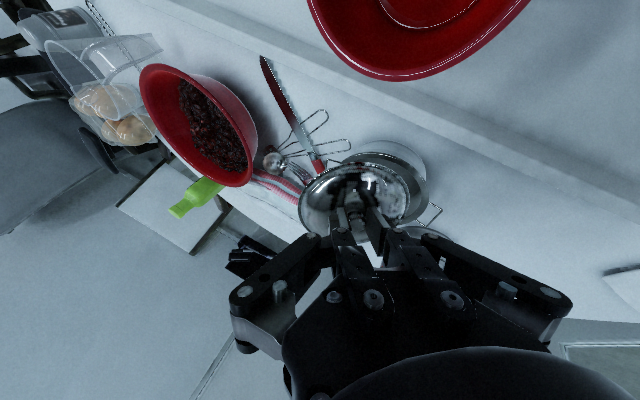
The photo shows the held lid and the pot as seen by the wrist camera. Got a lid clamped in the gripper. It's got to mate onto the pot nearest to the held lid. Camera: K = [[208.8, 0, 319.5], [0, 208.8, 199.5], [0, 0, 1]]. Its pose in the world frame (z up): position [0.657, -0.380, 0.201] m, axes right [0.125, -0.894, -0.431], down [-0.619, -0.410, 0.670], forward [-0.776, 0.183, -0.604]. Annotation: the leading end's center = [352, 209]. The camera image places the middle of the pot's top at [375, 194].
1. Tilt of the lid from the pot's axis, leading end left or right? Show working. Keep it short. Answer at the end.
Leading end at [352, 209]
10 mm back along its center line: [354, 217]
If it were straight, that would be at [348, 217]
The difference has a component of 5.1 px right
At about 1.21 px/mm, that's 5.1 / 1.21 = 4.2 mm
Its tail end leans asin(4.2 / 10) = 25° that way, so its leading end points left
So: left
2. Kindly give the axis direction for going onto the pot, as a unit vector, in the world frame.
[0.00, 0.00, -1.00]
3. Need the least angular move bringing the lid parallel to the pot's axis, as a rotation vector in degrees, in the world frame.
[-25, -11, 0]
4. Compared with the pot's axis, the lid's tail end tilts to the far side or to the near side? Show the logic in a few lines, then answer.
Leading end at [352, 209]
10 mm back along its center line: [354, 217]
If it were straight, that would be at [348, 217]
The difference has a component of 1.3 px to the near side
At about 0.72 px/mm, that's 1.3 / 0.72 = 1.8 mm
Its tail end leans asin(1.8 / 10) = 10° that way, so its leading end points to the far side
So: near side
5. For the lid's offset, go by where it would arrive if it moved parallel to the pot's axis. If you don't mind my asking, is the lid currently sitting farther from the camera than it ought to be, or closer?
closer
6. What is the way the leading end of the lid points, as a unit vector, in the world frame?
[-0.19, 0.42, -0.89]
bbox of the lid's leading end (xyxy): [297, 161, 408, 243]
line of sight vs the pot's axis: 45 deg
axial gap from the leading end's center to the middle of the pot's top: 45.8 mm
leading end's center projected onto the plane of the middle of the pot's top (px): [367, 177]
